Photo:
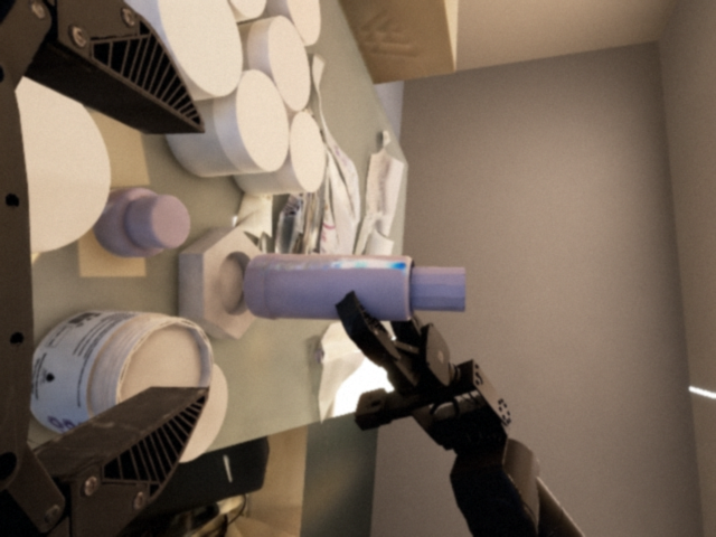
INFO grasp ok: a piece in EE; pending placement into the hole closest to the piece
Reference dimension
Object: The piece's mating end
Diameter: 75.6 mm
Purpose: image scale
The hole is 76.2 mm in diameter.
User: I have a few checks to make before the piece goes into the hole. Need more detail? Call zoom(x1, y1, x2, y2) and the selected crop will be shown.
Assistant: zoom(100, 60, 520, 480)
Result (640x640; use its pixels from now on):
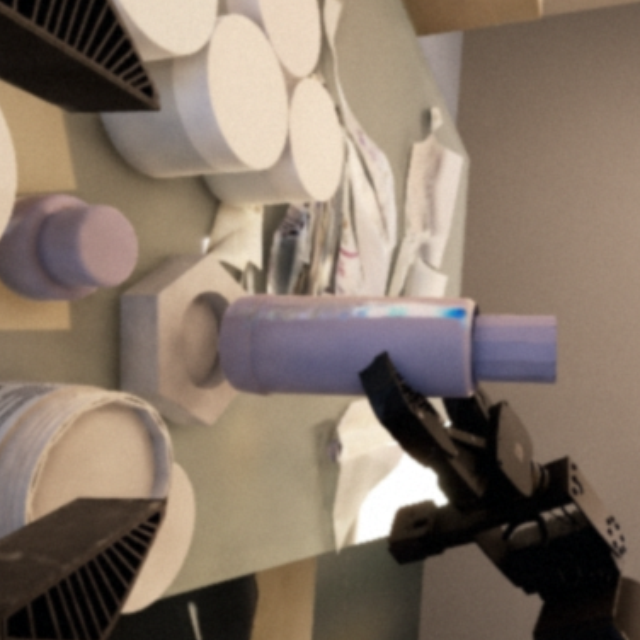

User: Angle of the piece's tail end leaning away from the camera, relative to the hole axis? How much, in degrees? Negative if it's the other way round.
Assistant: +5

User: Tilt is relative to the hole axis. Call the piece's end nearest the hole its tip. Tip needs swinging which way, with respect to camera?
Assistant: Away from the camera.
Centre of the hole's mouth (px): (210, 340)
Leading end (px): (240, 343)
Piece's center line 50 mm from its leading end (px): (301, 344)
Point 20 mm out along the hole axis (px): (232, 340)
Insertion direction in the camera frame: [-0.94, -0.01, 0.33]
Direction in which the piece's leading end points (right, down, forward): [-0.97, 0.00, 0.25]
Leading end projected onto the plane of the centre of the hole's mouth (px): (208, 342)
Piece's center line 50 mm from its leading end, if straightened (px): (298, 345)
